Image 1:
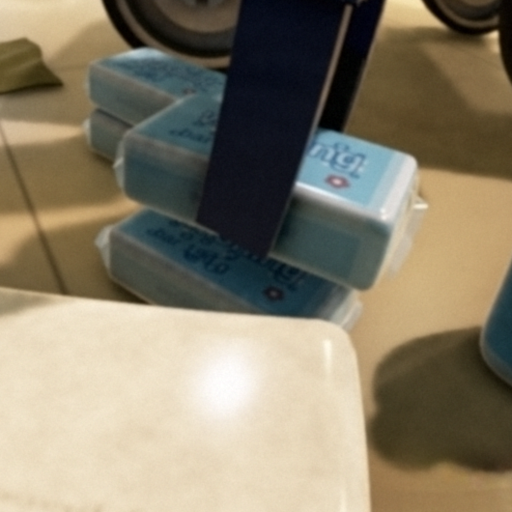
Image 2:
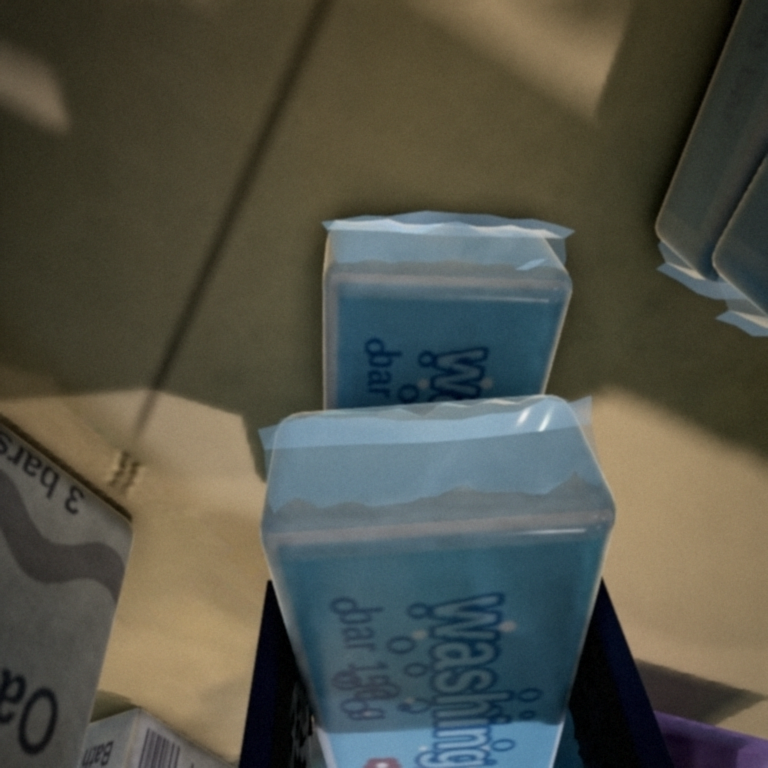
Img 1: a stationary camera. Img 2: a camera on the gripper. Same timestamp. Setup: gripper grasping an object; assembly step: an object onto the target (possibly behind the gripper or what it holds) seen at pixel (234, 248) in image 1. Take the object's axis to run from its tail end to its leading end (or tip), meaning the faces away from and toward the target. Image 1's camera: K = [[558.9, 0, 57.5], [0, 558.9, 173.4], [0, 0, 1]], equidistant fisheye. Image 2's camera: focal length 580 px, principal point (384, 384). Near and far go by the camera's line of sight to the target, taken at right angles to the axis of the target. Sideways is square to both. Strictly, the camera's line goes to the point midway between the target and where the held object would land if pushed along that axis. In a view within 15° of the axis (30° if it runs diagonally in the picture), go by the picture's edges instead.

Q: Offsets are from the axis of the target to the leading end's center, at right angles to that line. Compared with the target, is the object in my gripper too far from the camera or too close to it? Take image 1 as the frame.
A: It's too close to the camera.
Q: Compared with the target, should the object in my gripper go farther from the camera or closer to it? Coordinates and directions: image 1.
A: It should go farther from the camera.
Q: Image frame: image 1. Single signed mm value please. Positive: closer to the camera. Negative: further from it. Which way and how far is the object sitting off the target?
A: 6.7
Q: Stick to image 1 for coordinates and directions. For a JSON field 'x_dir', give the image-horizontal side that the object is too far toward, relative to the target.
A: right
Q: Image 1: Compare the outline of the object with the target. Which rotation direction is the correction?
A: Clockwise
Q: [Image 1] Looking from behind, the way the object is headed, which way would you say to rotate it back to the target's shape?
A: Clockwise.
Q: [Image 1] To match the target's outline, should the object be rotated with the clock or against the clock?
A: with
